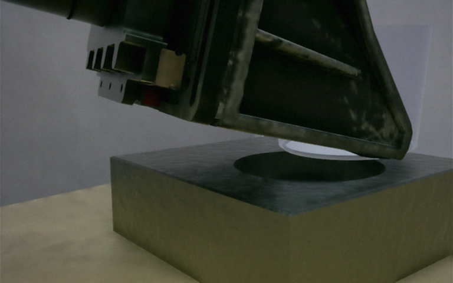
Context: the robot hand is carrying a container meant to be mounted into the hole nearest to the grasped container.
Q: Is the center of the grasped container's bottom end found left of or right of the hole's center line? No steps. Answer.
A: right
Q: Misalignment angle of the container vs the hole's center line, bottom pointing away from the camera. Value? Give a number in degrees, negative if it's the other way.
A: 1.3
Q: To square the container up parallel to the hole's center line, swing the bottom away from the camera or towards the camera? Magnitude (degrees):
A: towards, 1.3 degrees
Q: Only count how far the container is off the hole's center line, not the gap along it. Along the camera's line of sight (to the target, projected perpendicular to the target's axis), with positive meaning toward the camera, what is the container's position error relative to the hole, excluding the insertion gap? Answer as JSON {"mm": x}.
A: {"mm": -16}
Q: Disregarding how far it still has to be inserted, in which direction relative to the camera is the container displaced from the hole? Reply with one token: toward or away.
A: away
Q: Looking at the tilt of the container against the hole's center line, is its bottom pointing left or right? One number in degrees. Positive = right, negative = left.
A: 1.4
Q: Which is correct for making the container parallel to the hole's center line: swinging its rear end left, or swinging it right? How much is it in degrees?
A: right, 1.4 degrees
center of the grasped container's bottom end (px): [345, 146]
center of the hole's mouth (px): [307, 164]
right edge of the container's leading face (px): [416, 147]
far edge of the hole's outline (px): [310, 151]
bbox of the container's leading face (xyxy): [278, 135, 416, 161]
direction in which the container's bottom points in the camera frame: [0.04, 0.98, 0.17]
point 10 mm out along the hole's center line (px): [308, 137]
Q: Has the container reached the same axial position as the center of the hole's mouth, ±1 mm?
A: no
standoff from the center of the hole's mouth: 4 mm
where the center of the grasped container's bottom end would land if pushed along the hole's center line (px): [345, 157]
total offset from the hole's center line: 22 mm
